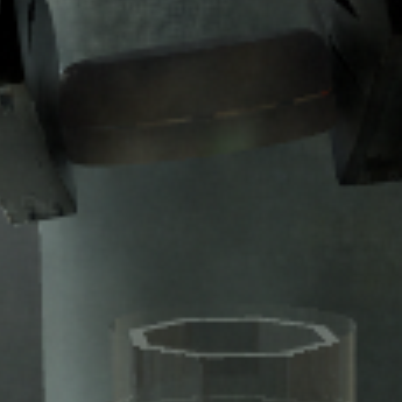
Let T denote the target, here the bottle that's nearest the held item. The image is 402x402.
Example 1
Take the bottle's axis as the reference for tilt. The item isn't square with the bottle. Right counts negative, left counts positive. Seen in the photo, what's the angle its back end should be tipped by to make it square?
-6.6°
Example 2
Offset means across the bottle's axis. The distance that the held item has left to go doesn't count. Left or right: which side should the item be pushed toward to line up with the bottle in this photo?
right
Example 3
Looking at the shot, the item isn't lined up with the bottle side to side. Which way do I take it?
Right
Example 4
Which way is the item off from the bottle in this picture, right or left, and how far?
Left, 2.8 mm
